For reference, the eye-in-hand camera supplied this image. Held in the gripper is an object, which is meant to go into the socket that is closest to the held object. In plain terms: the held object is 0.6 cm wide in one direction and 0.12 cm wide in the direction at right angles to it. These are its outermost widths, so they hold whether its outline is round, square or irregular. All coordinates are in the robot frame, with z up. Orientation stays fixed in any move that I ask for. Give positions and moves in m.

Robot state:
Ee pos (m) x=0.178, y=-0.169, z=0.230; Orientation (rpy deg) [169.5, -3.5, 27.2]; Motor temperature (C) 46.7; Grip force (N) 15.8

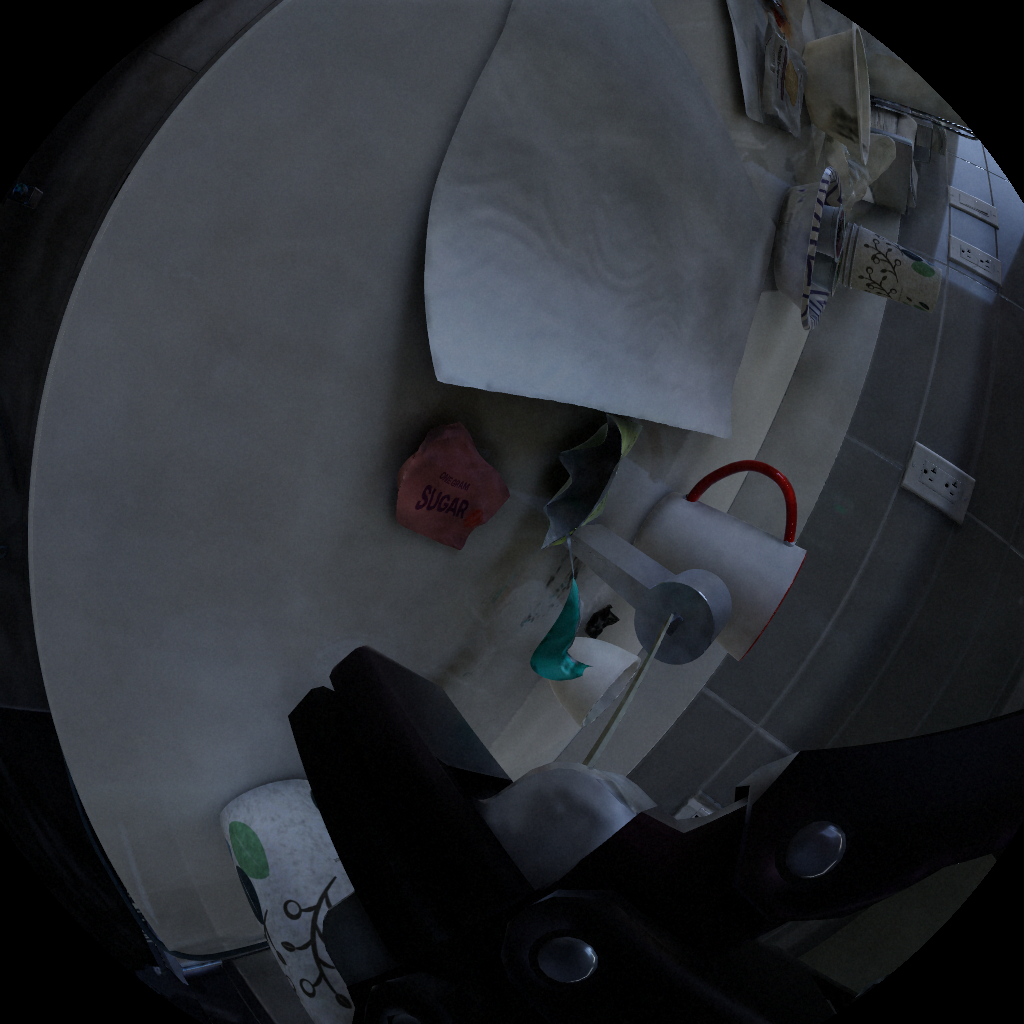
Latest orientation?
[169.5, -3.5, 27.2]
